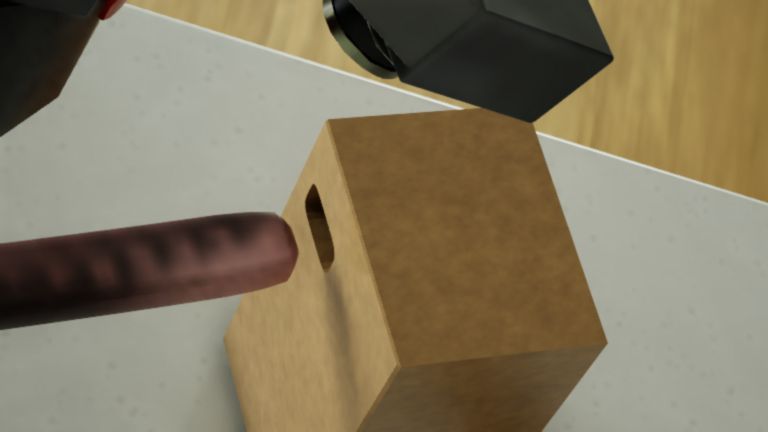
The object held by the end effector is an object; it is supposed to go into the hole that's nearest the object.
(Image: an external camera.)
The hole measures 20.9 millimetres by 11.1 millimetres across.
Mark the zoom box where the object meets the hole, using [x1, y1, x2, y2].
[50, 20, 420, 390]
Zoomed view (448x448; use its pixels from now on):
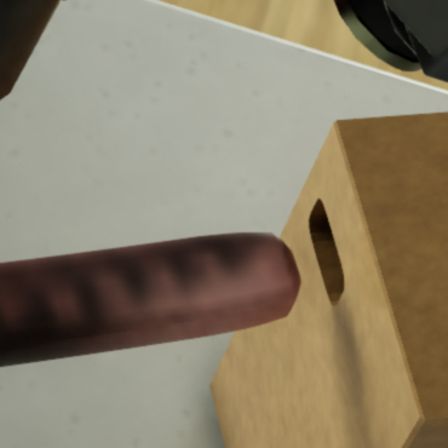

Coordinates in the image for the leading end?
(293, 270)

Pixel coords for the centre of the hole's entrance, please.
(326, 252)

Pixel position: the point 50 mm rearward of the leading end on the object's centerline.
(43, 314)

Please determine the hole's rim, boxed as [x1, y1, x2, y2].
[309, 198, 344, 306]

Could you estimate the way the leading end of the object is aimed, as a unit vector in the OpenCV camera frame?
[0.91, -0.16, 0.38]

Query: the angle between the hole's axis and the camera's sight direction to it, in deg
70 degrees

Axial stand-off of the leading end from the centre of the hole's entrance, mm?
8.2 mm

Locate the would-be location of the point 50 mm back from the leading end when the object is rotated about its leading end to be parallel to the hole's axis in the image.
(40, 294)

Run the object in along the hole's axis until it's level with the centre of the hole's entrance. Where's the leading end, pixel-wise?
(333, 267)

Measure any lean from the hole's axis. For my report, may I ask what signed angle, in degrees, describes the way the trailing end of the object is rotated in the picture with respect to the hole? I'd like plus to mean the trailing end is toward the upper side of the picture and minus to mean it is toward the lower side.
-4°

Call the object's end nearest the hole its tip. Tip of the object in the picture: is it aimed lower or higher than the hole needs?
higher

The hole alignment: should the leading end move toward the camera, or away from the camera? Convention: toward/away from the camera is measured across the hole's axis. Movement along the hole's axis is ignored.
away

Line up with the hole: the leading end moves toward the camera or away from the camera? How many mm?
away, 2.9 mm
